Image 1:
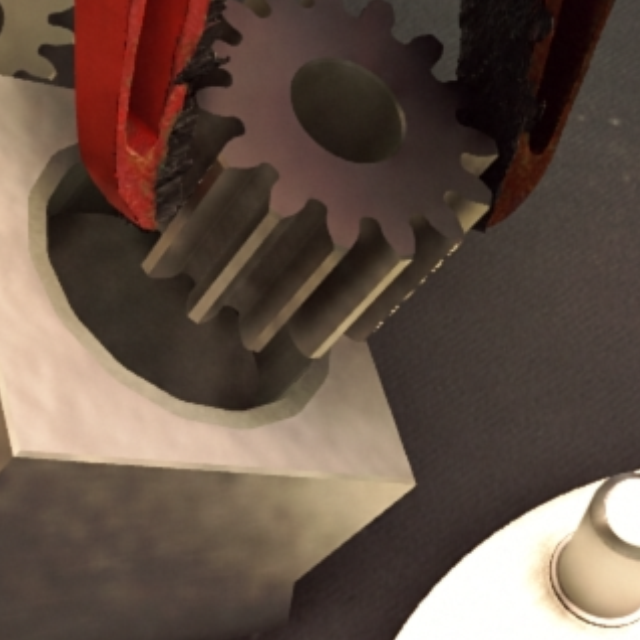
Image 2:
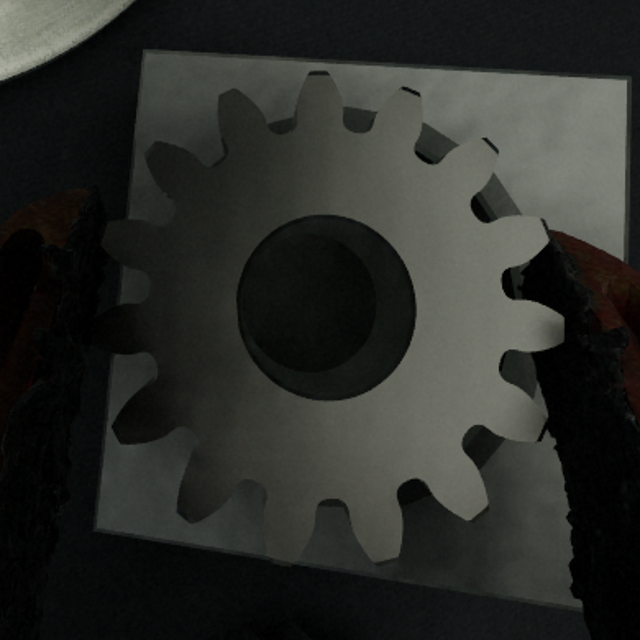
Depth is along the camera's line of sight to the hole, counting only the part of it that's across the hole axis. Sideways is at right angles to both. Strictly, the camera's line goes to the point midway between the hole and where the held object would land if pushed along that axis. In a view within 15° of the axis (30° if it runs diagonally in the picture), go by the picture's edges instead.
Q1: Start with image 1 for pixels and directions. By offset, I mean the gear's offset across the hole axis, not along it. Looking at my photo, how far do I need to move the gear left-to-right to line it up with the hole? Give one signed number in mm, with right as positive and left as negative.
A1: -2.7 mm
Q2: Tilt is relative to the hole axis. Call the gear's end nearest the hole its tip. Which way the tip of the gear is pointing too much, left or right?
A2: It points too much to the right.
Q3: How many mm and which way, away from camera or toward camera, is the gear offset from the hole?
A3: 1.8 mm away from the camera.
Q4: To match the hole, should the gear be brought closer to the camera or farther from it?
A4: Closer
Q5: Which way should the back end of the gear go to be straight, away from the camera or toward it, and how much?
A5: Away from the camera, 10.4 degrees.
